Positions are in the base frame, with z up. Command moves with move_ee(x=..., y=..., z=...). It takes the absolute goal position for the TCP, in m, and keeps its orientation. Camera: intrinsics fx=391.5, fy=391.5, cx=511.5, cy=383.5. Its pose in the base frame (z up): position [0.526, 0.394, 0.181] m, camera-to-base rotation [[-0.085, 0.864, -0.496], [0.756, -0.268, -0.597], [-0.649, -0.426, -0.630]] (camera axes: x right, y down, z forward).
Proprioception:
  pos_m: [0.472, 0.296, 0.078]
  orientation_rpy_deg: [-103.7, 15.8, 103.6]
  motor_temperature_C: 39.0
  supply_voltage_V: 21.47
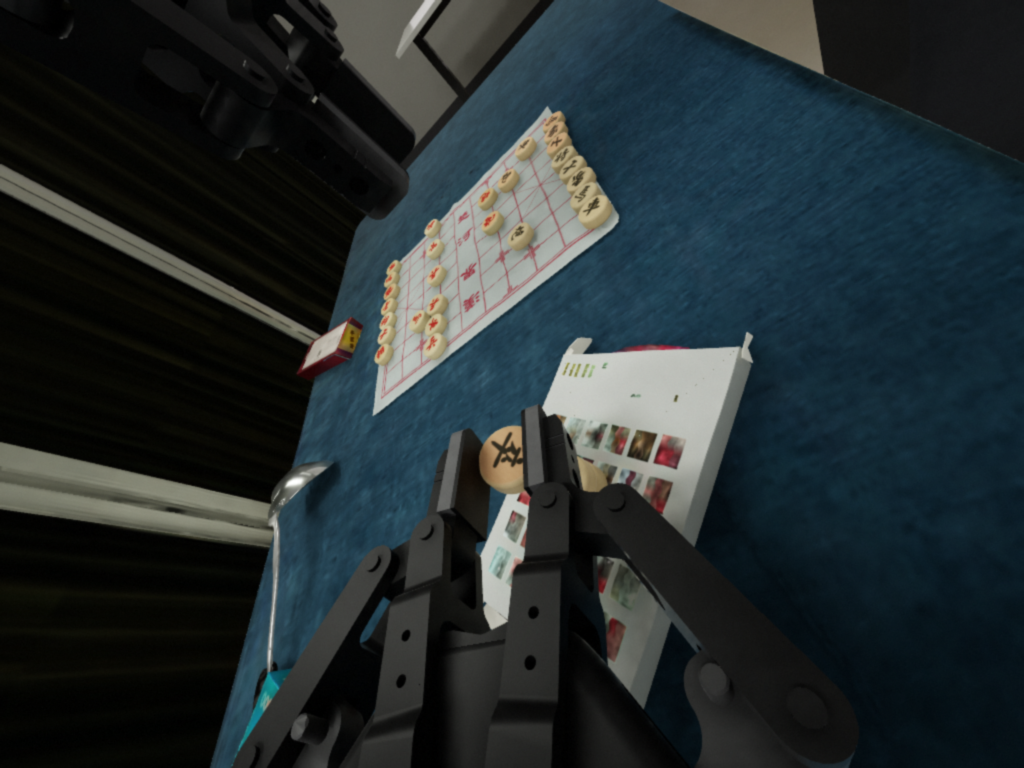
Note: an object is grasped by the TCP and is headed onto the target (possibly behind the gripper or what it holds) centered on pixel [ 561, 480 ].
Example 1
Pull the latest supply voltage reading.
21.47 V
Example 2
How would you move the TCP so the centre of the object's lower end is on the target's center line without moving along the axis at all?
move_ee(x=0.470, y=0.297, z=0.078)
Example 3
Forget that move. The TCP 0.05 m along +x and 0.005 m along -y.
move_ee(x=0.522, y=0.291, z=0.078)
